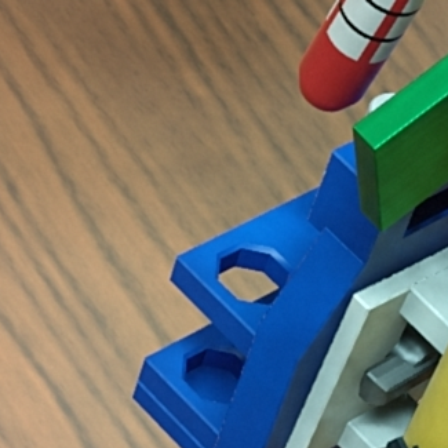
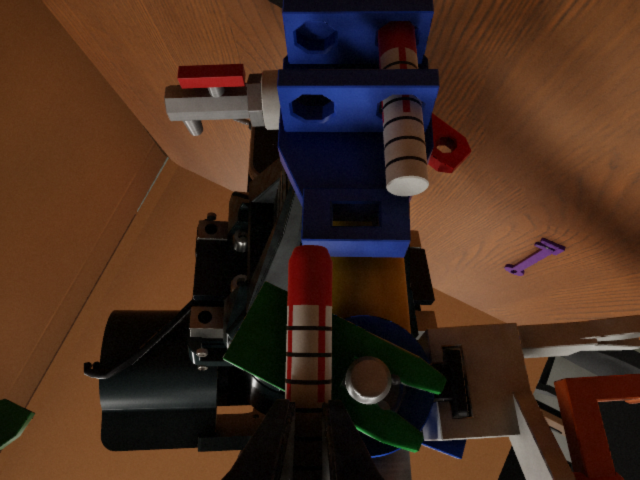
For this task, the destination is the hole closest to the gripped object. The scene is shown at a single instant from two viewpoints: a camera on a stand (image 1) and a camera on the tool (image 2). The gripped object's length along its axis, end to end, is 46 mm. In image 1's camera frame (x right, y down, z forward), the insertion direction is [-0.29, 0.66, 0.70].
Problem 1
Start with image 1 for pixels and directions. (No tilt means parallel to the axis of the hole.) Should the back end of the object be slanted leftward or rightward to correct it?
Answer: It should be slanted leftward.
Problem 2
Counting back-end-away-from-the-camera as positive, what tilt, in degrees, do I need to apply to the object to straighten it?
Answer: 6 degrees
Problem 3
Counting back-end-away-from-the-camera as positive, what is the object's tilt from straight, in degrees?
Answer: -6 degrees
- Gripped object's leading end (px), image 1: (323, 91)
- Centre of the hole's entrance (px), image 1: (255, 273)
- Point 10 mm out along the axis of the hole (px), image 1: (273, 222)
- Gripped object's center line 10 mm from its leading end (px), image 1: (353, 43)
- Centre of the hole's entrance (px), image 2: (313, 109)
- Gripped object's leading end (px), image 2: (310, 247)
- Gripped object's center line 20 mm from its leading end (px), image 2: (309, 347)
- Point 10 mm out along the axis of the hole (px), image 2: (312, 146)
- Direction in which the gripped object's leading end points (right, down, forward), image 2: [0.01, -0.98, 0.19]
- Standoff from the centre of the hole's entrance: 34.1 mm
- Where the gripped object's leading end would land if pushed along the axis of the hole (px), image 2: (313, 109)
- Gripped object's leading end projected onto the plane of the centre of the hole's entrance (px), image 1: (255, 274)
